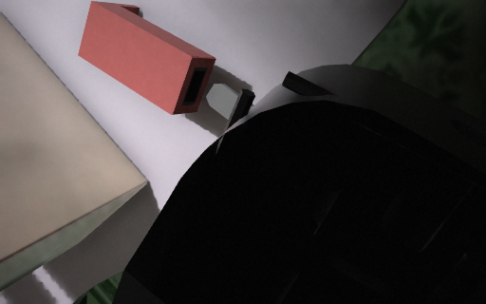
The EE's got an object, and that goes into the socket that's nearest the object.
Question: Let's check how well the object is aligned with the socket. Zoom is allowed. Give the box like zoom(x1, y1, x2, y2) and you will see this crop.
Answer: zoom(150, 40, 250, 140)
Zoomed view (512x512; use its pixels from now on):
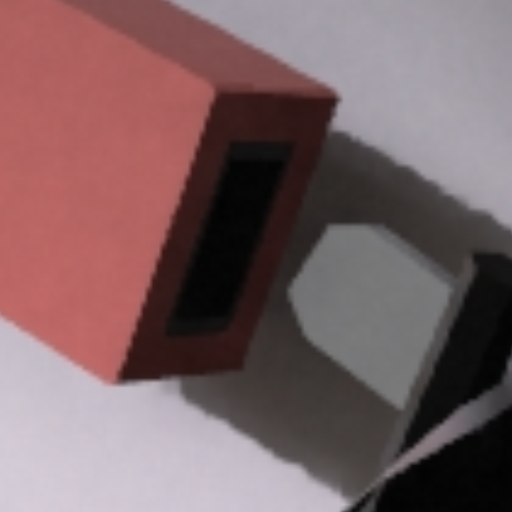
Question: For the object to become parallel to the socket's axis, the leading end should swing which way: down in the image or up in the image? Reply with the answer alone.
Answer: Down
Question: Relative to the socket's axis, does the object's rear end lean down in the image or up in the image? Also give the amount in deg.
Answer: Down, 6°
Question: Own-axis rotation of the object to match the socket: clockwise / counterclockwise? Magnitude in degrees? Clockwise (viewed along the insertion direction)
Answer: Counterclockwise, 4°
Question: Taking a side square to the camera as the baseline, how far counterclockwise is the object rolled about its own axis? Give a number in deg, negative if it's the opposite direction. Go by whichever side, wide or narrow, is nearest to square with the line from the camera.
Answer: 18
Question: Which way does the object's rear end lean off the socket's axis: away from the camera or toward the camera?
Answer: Away
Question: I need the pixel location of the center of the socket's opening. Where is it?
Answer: [229, 240]
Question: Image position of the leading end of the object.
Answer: [313, 258]
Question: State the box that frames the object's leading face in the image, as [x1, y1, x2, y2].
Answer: [279, 211, 348, 304]
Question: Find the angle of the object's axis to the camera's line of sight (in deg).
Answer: 64°
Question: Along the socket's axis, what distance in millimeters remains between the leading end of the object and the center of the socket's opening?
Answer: 5.9 mm
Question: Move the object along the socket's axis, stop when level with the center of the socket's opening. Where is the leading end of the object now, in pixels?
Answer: [242, 216]
